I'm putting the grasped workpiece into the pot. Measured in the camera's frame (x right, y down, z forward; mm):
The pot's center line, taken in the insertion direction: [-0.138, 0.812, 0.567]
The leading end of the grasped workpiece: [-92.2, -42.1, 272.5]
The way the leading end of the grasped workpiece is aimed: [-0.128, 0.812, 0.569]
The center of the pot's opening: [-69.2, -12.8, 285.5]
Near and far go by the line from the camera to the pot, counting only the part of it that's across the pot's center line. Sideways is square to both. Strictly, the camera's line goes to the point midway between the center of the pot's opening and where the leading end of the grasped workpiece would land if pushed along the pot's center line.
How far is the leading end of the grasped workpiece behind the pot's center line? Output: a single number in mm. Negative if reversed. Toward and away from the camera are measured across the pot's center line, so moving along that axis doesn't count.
13
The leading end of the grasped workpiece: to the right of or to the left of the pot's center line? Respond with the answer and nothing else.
left
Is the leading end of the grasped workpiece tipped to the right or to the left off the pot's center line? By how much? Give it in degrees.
0.6 degrees right
